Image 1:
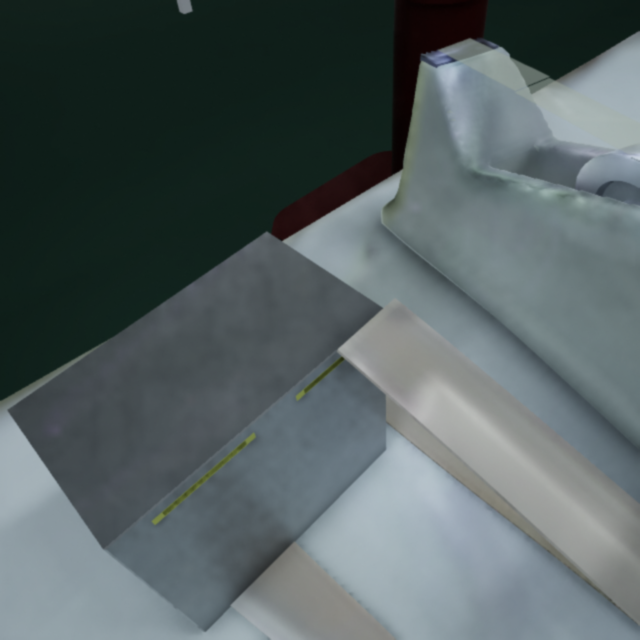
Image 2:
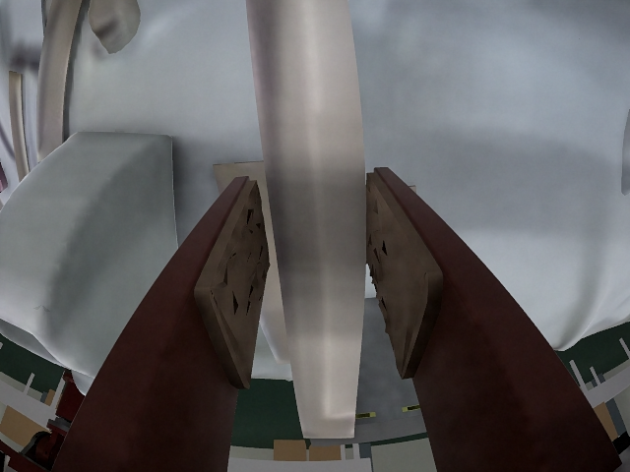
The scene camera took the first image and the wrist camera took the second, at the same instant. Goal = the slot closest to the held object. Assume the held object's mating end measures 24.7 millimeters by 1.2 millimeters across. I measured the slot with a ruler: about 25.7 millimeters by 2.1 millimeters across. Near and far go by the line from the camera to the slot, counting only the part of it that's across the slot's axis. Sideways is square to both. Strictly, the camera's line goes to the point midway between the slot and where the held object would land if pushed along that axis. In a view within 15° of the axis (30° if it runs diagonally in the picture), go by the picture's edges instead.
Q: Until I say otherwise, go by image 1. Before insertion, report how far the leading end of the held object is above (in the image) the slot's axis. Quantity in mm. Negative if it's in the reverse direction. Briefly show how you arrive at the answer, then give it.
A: Leading end at (365, 322), slot at (337, 362)
Gap along the axis ≈ 2.5 mm
Pushed straight in, it lands at (358, 317)
Its miss has a component of 48.9 px up in the image
Scale that way ≈ 3.63 px/mm
Offset = 48.9 / 3.63 = 13.5 mm
=> 13.5
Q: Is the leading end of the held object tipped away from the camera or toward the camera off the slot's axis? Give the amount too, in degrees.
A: toward, 11°
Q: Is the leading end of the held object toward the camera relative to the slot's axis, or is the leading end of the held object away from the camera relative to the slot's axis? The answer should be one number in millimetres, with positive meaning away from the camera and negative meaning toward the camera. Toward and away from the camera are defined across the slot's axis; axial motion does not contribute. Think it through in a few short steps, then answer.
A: Image 1: leading end at (365, 322), slot at (337, 362)
Image 2: leading end at (328, 437), slot at (345, 417)
Let g be the gap along the axis, d the offset away from image 1's camera, and s the offset downward in image 1
s ≈ -13.5 mm
In image 1 it looks -0.6 mm out along the axis: 0.89 g + 0.45 d + 0.02 s = -0.6
In image 2 it looks -6.7 mm across the axis (right is positive): -0.64 d + 0.77 s = -6.7
Solving: g = 2.5 mm, d = -5.8 mm
=> -5.8
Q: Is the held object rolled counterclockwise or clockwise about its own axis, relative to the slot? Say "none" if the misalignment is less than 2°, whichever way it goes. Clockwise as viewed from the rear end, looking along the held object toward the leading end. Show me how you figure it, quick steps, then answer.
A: Across its leading end, its midline runs from (334, 347) to (394, 299)
Matched to the slot, that would run from (333, 350) to (395, 296)
So it's rolled about 6° clockwise
=> clockwise
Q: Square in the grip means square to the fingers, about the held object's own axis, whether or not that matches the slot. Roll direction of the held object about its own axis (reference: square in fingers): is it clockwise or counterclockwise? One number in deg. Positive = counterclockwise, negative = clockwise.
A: -6
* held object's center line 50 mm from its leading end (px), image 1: (519, 452)
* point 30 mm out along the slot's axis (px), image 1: (422, 427)
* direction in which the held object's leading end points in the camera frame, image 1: [-0.71, -0.62, 0.34]
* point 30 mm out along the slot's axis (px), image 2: (347, 398)
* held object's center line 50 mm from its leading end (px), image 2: (324, 384)
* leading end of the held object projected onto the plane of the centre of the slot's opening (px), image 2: (328, 438)
